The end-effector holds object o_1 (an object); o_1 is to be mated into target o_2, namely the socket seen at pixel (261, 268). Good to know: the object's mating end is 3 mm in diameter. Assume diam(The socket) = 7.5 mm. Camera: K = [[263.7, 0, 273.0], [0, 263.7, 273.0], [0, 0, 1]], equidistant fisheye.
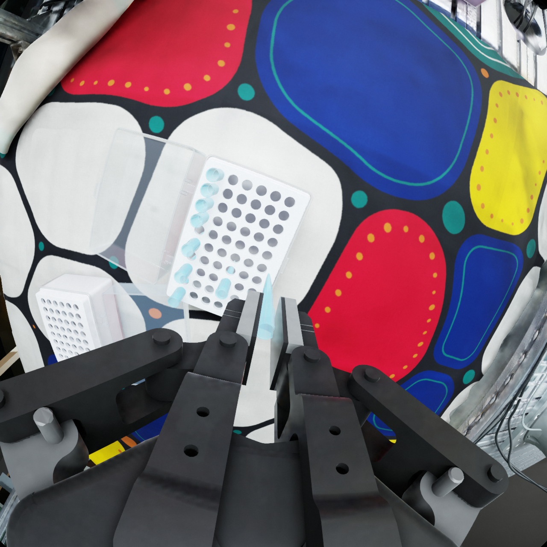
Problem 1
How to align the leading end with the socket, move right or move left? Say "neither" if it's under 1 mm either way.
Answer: Left
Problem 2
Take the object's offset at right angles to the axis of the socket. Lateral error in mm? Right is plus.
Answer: 5.2 mm
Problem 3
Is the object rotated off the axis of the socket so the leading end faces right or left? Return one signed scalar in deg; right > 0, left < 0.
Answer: 1
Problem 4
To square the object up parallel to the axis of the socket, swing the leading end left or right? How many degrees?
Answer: Left, 1 degree
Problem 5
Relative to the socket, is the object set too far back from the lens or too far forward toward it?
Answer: Too far forward toward the lens, 2.2 mm.
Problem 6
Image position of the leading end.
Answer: (268, 274)
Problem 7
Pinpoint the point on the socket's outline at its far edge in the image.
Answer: (261, 273)
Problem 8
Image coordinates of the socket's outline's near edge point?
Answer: (262, 263)
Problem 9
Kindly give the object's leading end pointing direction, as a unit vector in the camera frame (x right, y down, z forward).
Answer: [0.01, -0.35, 0.94]
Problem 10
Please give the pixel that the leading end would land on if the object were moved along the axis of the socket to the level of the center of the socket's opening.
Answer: (269, 266)
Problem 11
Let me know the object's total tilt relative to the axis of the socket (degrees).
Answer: 1 degree
